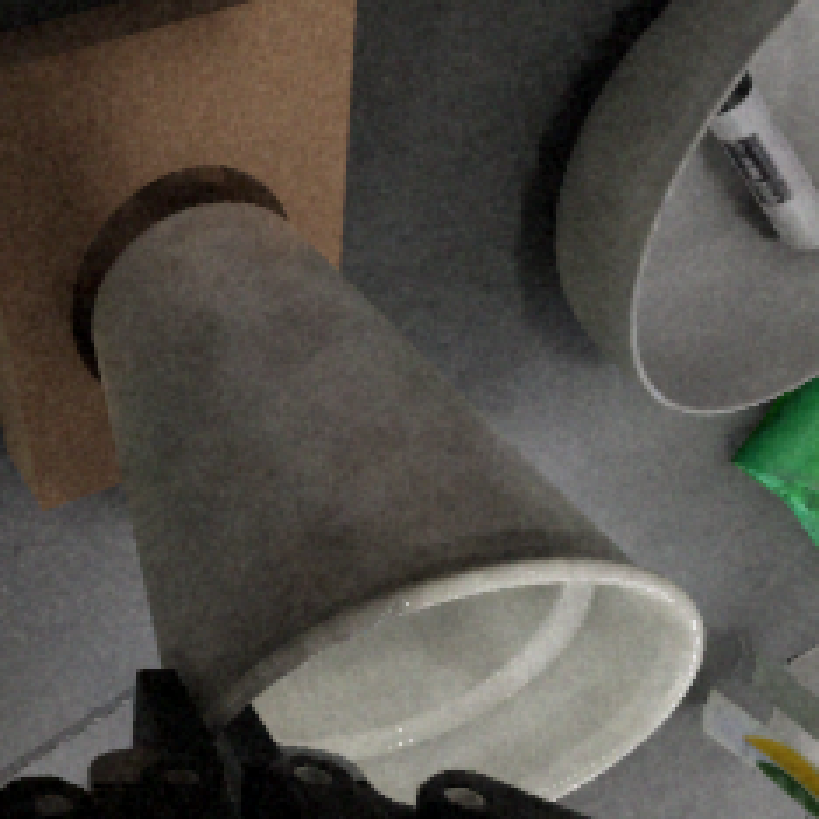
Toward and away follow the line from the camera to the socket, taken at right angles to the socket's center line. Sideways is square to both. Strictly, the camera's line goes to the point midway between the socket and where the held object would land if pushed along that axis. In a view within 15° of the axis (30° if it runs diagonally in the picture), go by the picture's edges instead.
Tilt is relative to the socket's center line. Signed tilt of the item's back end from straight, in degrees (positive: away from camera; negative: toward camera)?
-3.4°

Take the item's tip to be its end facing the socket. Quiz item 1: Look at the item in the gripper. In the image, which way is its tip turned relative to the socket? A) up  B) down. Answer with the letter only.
A

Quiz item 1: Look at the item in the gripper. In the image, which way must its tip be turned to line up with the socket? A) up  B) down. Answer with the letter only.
B
